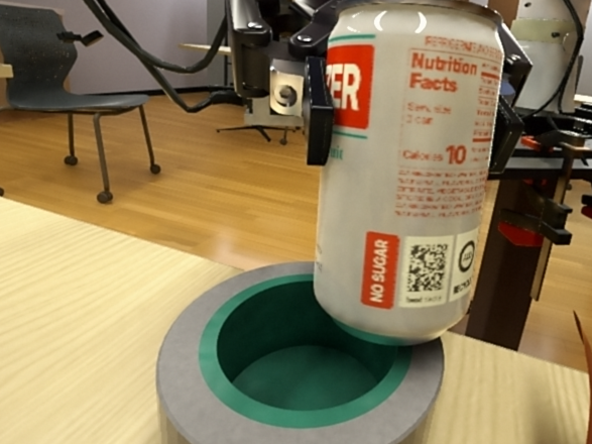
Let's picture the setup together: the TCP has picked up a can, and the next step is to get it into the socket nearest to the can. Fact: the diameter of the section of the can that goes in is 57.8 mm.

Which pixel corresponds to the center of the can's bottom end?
(389, 308)
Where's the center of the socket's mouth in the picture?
(311, 331)
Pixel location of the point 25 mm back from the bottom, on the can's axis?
(395, 245)
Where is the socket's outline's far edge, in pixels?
(325, 281)
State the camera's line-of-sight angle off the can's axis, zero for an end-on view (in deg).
60
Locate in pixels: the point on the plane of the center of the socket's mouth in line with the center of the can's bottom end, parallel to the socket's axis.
(388, 317)
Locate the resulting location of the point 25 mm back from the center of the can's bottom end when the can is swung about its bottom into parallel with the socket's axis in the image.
(399, 249)
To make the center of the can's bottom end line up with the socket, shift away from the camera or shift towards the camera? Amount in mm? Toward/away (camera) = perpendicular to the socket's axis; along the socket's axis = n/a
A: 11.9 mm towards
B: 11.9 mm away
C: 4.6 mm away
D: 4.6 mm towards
A
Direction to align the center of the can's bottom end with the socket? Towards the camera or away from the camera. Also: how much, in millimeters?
11.9 mm towards
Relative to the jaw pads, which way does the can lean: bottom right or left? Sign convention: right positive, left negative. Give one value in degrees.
0
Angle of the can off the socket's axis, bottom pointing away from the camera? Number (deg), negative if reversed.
-7
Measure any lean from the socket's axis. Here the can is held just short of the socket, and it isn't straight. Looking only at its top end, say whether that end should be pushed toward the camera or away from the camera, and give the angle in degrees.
Toward the camera, 7°
